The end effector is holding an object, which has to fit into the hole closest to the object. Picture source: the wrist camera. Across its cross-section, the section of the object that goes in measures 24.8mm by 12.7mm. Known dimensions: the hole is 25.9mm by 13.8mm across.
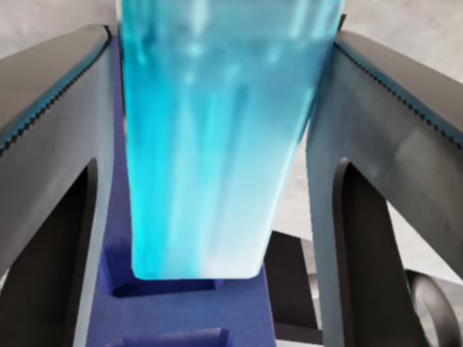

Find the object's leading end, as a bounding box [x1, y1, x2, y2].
[136, 233, 257, 283]
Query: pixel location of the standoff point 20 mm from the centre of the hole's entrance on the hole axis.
(160, 219)
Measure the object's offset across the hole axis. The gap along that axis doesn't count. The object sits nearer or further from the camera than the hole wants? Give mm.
Nearer, 3.2 mm.
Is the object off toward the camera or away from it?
toward
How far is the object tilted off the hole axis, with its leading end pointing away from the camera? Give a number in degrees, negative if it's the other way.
-6
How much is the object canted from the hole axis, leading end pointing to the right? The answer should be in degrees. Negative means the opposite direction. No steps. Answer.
0
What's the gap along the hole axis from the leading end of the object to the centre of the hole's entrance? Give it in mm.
10.3 mm
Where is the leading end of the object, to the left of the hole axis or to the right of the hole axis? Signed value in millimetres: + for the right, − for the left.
6.9
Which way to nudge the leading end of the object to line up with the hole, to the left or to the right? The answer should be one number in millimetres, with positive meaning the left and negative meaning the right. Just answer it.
6.9
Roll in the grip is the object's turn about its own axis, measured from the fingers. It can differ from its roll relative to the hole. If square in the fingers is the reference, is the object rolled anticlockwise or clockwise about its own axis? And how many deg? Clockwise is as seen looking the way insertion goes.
anticlockwise, 4°
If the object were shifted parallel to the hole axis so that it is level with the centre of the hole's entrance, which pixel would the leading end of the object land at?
(195, 277)
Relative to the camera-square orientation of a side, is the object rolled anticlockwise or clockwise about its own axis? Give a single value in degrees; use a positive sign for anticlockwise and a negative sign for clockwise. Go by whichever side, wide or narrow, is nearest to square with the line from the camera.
6
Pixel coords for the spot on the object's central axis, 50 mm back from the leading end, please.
(211, 58)
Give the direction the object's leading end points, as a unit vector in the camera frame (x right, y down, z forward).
[-0.08, 0.55, 0.83]
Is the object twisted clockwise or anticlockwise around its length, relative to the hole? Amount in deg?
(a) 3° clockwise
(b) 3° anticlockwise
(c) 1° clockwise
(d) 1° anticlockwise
a
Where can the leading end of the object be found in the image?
(196, 257)
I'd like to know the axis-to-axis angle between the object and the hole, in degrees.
6°
